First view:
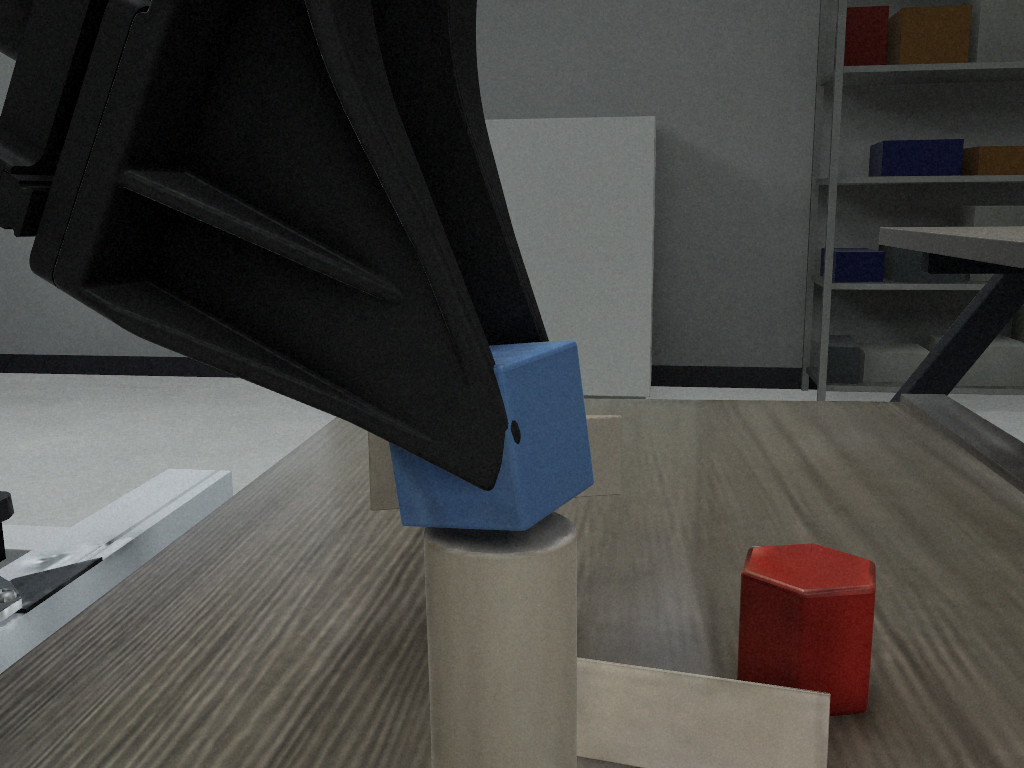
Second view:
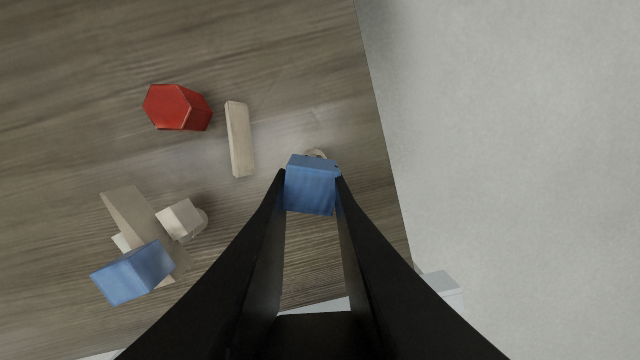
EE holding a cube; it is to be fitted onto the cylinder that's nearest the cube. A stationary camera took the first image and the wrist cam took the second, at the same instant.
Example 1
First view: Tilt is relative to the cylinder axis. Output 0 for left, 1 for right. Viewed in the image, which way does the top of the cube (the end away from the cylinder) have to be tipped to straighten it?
1

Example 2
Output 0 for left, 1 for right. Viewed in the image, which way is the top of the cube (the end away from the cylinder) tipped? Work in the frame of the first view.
0

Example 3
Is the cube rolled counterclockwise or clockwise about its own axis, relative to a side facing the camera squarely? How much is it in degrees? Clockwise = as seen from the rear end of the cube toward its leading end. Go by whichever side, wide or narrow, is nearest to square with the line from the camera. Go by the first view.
clockwise, 32°

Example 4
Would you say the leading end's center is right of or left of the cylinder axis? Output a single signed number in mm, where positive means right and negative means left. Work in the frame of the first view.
0.1

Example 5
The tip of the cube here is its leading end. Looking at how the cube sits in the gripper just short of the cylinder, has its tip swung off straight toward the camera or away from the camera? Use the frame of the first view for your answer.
Its tip has swung 2° toward the camera.

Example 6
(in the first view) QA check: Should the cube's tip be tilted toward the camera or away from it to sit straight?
The tip should be tilted 2° away from the camera.
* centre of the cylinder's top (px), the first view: (500, 526)
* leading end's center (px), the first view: (501, 504)
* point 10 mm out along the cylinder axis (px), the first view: (500, 476)
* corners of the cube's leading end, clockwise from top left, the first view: (399, 526), (481, 482), (596, 483), (525, 532)
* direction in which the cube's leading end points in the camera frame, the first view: [0.13, 0.98, 0.15]
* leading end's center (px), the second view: (311, 176)
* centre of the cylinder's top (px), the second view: (312, 174)
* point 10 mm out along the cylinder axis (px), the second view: (312, 177)
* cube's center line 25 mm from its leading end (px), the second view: (310, 189)
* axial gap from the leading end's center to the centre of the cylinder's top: 4.1 mm
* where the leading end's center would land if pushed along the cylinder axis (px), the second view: (311, 175)
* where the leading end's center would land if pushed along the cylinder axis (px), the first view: (501, 524)
